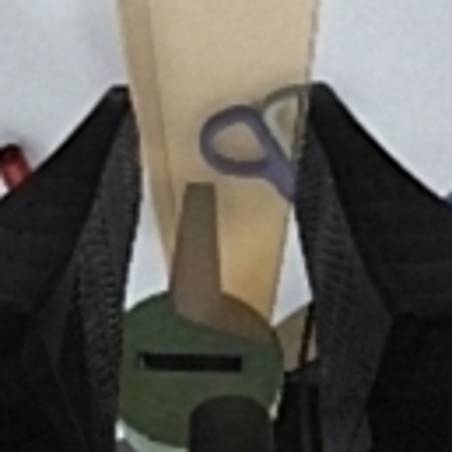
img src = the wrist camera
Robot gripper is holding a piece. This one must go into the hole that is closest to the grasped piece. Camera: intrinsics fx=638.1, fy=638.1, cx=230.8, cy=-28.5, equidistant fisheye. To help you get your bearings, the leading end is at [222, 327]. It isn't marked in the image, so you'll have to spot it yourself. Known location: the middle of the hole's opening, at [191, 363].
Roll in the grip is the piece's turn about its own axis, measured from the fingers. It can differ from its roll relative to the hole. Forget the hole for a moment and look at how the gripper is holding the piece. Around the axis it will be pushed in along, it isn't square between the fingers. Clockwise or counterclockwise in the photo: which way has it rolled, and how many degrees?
clockwise, 19 degrees

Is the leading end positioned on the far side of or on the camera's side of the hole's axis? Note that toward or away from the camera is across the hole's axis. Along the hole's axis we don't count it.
far side

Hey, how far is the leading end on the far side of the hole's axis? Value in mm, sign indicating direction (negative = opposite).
3.4

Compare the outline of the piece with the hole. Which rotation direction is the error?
Clockwise

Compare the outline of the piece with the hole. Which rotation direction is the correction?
Counterclockwise

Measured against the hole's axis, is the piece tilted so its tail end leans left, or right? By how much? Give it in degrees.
left, 1°

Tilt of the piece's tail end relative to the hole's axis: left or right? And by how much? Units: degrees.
left, 1°

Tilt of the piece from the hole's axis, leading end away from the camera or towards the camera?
away

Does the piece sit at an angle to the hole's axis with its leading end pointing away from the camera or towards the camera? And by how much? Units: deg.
away, 7°

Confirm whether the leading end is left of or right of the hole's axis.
right

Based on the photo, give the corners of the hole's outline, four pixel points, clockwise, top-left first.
[140, 352], [242, 356], [242, 372], [139, 368]

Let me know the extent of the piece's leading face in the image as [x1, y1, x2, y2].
[176, 310, 269, 343]

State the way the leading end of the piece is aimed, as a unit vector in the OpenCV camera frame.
[0.00, 0.76, 0.64]

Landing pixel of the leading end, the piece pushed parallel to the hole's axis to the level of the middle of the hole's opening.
[222, 352]
